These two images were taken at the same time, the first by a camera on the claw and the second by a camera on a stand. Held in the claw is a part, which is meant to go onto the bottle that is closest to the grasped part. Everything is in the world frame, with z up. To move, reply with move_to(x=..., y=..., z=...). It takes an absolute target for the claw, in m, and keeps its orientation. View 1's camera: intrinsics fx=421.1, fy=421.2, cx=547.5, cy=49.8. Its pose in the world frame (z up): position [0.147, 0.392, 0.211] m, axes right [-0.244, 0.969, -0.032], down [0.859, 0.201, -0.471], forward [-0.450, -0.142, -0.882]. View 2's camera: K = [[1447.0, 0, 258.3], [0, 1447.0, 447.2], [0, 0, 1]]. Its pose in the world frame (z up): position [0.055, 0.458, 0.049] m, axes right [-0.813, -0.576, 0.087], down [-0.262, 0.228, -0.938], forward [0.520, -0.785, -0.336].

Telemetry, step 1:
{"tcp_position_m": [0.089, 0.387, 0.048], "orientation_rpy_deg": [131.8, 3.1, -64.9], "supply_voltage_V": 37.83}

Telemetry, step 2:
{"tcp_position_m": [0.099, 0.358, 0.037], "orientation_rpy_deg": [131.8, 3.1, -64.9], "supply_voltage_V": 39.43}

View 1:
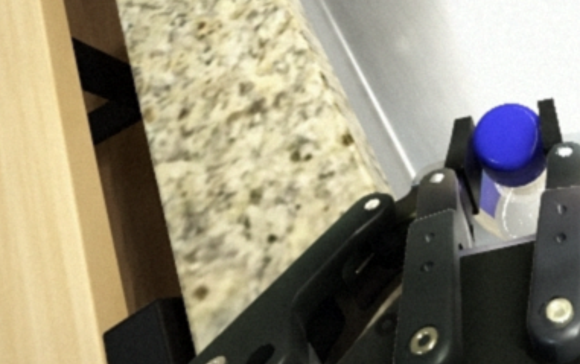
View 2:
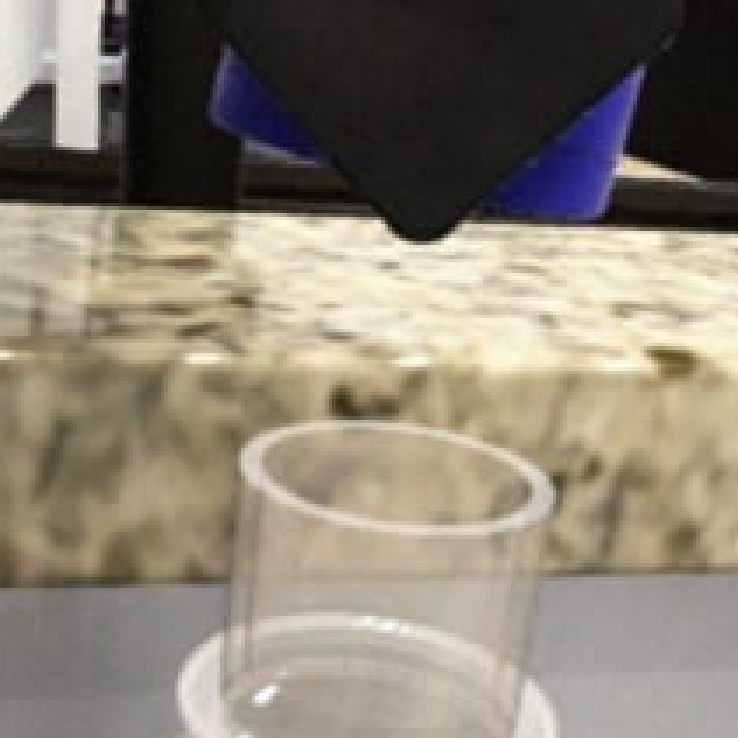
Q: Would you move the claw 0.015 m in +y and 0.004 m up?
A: move_to(x=0.099, y=0.373, z=0.041)
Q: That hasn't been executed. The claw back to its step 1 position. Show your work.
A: Now at [0.099, 0.358, 0.037]
Move by [-0.010, 0.029, 0.011]
x: 0.099 - 0.010 = 0.089
y: 0.358 + 0.029 = 0.387
z: 0.037 + 0.011 = 0.048
So: move_to(x=0.089, y=0.387, z=0.048)
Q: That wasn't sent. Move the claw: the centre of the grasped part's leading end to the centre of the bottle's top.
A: move_to(x=0.097, y=0.357, z=0.013)
